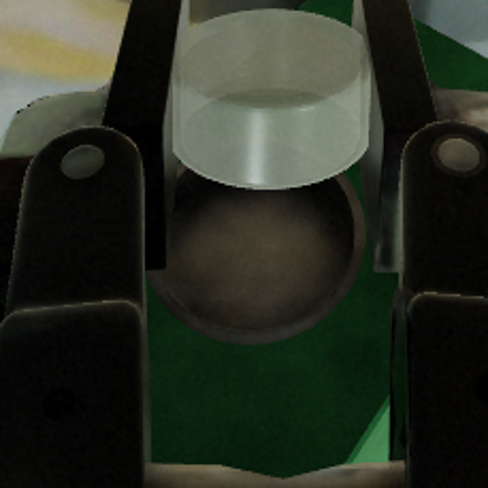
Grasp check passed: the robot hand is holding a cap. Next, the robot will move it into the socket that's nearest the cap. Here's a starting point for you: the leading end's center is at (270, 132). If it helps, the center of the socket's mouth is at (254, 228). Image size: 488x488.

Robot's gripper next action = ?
Swing the cap's rear end 22.0° toward the camera, pivoting on its leading end. Move the cap 2.5 mm left and 4.1 mm away from the camera. Then guide it straight in.
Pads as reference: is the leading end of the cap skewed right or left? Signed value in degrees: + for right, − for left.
1.1
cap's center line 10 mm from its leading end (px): (270, 63)
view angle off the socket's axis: 33.2°
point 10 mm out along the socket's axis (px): (253, 187)
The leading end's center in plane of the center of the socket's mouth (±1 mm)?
no
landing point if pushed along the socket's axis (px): (271, 253)
